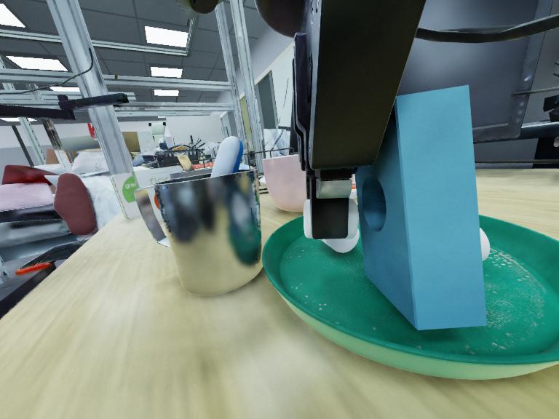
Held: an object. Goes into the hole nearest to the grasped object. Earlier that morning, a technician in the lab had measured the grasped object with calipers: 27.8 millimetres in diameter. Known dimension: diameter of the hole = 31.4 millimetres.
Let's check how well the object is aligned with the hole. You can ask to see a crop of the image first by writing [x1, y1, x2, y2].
[270, 130, 410, 270]
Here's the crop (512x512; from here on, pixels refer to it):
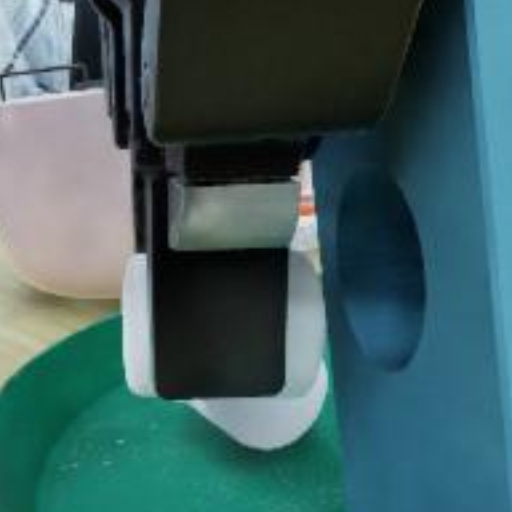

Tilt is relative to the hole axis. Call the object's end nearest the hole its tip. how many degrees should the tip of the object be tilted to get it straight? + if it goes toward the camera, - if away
+3°

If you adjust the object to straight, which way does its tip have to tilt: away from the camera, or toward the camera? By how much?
Toward the camera, 3 degrees

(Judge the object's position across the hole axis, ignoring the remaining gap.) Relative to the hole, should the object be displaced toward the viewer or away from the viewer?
Toward the viewer

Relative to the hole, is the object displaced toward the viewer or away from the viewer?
Away from the viewer

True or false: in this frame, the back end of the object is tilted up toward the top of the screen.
True

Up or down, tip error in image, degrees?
Down 6°

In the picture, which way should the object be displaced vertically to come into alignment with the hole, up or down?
Up
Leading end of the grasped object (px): (301, 323)
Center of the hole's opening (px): (374, 268)
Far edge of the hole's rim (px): (338, 276)
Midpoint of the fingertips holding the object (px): (196, 357)
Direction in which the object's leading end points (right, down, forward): [1.00, 0.00, -0.03]
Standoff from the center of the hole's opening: 4.3 mm
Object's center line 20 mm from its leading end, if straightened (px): (194, 335)
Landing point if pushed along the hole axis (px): (325, 321)
